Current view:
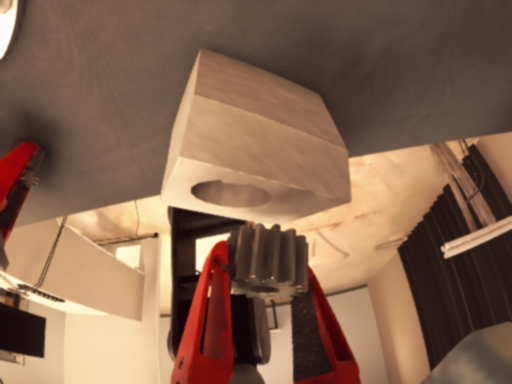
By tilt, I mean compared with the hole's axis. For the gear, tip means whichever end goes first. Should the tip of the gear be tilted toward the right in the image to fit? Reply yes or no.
no

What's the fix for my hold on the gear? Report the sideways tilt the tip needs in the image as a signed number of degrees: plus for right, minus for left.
-3°

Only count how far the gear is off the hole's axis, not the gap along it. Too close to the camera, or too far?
Too far.

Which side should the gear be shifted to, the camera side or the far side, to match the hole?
The camera side, 5 mm.

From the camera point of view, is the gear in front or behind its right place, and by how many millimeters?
Behind, 5 mm

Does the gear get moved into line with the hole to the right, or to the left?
left

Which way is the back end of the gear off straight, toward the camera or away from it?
Toward the camera, by 17°.

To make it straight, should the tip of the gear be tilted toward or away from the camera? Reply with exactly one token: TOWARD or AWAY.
TOWARD
